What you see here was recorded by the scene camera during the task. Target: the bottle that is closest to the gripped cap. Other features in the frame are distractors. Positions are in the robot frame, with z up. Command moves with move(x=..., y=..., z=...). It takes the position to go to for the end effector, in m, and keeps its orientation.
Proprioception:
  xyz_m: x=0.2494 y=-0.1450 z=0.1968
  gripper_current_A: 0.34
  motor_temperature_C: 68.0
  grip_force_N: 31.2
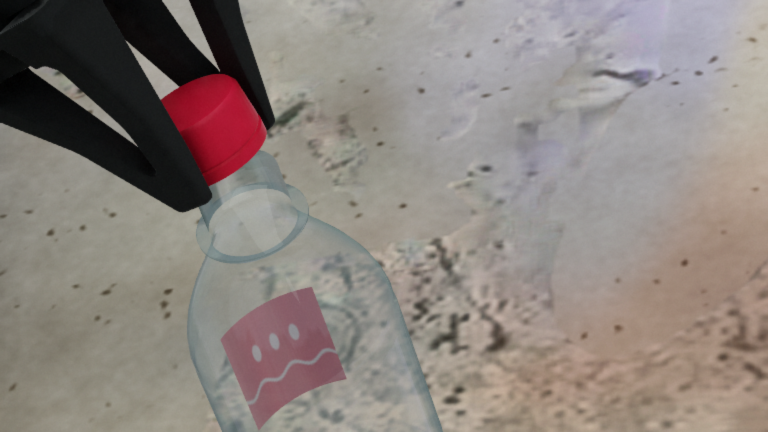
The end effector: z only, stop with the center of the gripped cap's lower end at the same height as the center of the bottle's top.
move(x=0.2494, y=-0.1450, z=0.1896)
